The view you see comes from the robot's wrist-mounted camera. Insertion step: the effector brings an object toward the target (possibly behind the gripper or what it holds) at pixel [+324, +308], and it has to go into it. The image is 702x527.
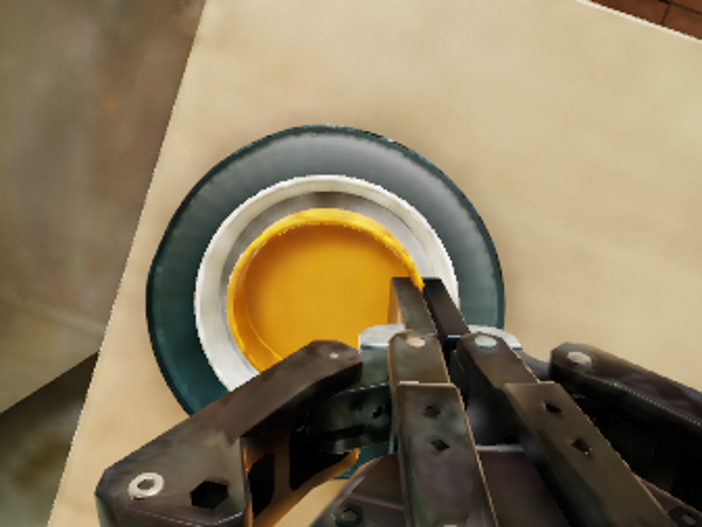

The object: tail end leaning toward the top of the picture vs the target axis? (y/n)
no
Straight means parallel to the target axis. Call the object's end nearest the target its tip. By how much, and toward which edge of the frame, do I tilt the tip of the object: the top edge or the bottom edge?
12° toward the bottom edge
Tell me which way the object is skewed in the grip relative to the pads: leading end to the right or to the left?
right
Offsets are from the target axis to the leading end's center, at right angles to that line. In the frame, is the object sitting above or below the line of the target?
Above
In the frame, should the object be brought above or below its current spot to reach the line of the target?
Below
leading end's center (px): (328, 297)
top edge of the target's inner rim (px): (324, 182)
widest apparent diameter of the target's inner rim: 250 px
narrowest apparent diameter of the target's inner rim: 243 px
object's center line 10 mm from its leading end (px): (325, 310)
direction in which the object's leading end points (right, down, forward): [0.08, -0.33, 0.94]
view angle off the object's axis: 25 degrees
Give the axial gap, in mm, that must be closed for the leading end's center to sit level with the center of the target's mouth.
Can't tell exactly when looking along the axis: probably 9 to 30 mm. A side view would settle it.
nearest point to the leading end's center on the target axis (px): (320, 324)
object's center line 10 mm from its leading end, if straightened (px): (326, 303)
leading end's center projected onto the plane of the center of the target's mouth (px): (331, 284)
